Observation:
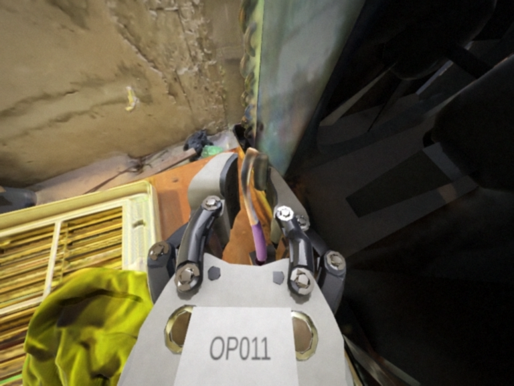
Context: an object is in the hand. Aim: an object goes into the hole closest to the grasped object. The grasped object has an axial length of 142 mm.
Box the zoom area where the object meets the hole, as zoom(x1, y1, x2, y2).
zoom(200, 210, 300, 310)
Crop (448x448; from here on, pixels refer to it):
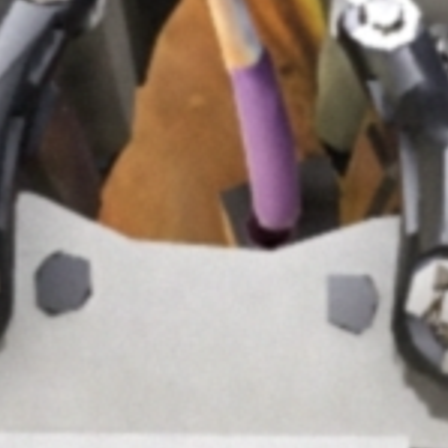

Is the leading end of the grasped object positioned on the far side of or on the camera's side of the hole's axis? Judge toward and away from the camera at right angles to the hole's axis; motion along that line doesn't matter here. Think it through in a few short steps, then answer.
Leading end at (277, 210), hole at (270, 225)
Gap along the axis ≈ 0.5 mm
Pushed straight in, it lands at (277, 211)
Its miss has a component of 13.6 px away from the camera
Scale that way ≈ 3.35 px/mm
Offset = 13.6 / 3.35 = 4.1 mm
So: Far side
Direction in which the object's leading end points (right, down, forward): [0.08, 0.79, 0.60]
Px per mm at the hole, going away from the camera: 3.4
